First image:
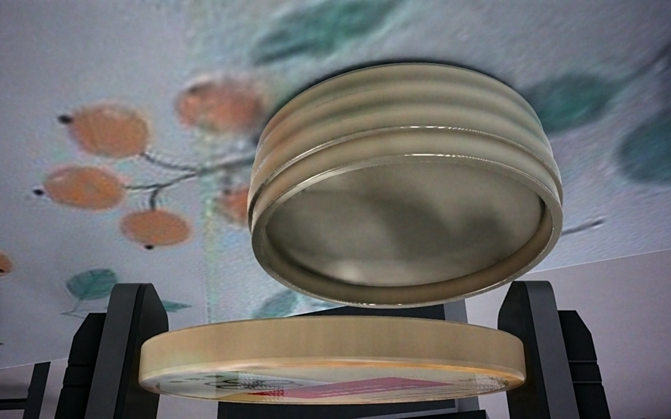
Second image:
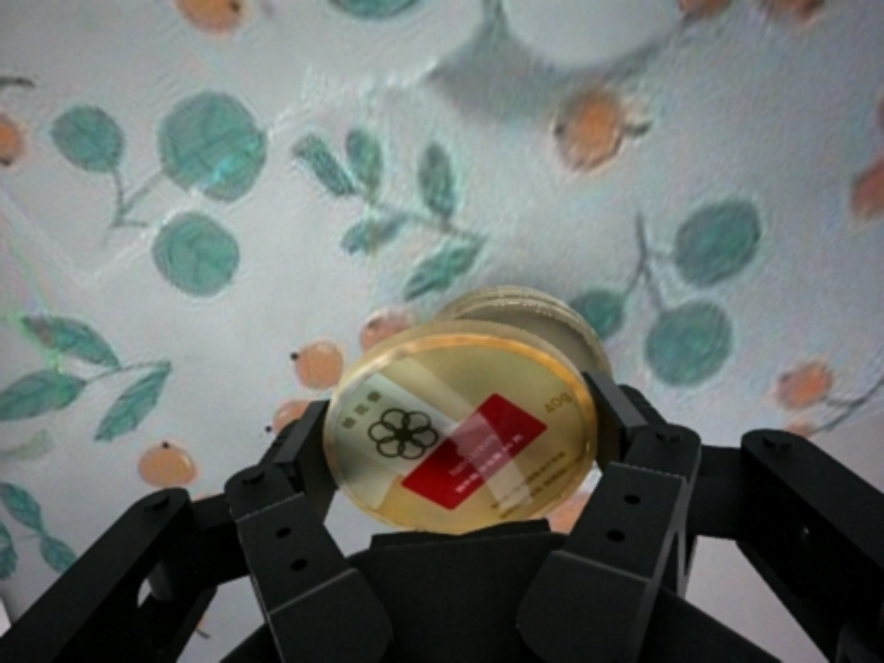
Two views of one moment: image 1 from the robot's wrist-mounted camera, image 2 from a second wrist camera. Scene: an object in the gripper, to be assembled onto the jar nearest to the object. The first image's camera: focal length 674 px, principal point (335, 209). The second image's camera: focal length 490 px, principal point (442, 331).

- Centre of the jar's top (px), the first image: (405, 246)
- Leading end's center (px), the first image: (332, 352)
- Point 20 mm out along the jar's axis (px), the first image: (412, 326)
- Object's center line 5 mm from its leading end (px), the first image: (332, 377)
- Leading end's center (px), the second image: (460, 433)
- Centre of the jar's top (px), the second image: (510, 403)
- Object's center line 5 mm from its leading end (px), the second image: (461, 446)
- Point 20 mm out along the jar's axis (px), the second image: (519, 434)
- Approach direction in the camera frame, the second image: [-0.01, -0.33, 0.94]
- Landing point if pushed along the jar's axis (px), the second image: (456, 390)
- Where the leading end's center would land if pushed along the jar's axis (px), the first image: (330, 232)

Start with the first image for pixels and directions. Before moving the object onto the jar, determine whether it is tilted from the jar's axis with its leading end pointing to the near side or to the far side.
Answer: Near side

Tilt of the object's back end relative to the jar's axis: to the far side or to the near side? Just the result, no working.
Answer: Far side

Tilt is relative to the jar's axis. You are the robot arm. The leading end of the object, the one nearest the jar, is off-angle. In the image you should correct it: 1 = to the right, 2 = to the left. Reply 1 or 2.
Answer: 2

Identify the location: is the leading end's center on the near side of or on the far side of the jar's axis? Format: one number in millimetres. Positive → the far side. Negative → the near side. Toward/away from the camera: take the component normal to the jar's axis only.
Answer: -8.5

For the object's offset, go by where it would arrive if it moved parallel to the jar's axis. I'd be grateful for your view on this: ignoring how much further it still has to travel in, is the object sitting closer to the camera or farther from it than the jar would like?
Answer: closer
